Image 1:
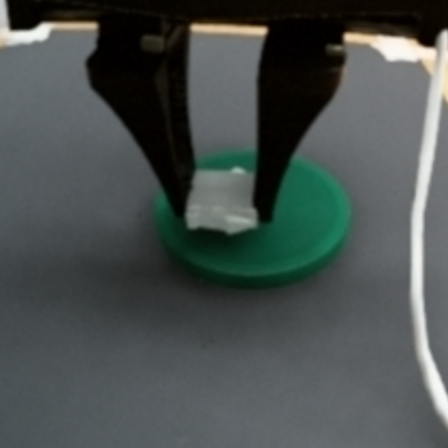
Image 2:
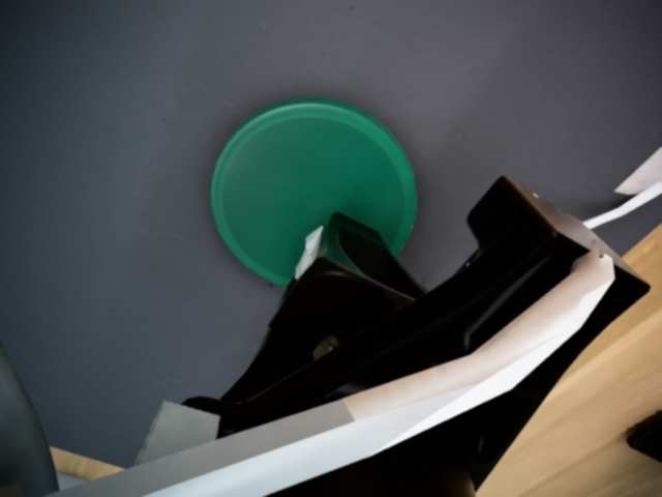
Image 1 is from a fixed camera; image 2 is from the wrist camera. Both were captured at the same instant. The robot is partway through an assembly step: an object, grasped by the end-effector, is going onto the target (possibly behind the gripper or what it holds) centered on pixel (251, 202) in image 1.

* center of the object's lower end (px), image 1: (225,206)
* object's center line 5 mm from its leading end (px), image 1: (224,197)
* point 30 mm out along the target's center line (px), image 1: (251,142)
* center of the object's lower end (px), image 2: (336,256)
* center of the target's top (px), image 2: (312,210)
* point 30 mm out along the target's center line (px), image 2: (306,247)
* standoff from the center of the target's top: 10.4 mm
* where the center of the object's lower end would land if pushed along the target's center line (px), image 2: (336,244)
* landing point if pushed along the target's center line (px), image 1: (226,226)
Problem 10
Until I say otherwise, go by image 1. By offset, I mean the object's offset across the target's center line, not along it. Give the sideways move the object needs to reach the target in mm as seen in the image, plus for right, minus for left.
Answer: +11.0 mm
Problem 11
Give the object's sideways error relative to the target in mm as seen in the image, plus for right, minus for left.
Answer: -11.0 mm
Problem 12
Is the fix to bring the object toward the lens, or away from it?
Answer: Away from the lens, 15.9 mm.
